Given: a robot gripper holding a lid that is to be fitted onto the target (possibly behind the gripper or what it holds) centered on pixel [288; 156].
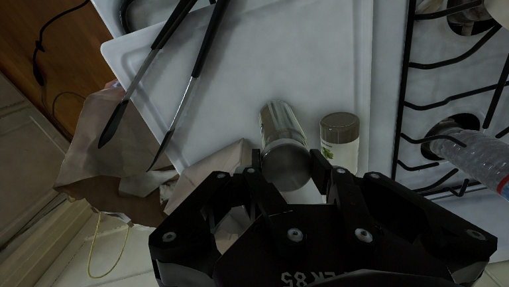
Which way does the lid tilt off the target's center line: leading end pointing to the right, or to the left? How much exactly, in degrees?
left, 3°
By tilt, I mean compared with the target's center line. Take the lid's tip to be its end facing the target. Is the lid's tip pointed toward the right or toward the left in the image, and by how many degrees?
Toward the left, 3°
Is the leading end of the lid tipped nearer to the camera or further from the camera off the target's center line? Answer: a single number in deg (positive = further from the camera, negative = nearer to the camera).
13
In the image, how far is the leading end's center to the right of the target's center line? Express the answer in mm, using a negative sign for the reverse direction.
-4.9
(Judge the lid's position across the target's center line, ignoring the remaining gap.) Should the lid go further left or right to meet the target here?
right
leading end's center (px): (284, 162)
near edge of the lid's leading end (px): (276, 139)
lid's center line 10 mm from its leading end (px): (286, 167)
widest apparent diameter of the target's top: 43 px
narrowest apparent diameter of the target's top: 34 px
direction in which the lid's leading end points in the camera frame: [-0.02, -0.31, 0.95]
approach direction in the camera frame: [-0.04, -0.52, 0.85]
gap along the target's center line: 7.2 mm
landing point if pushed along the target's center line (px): (282, 157)
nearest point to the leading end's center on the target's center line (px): (289, 161)
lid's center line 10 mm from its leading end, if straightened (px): (286, 169)
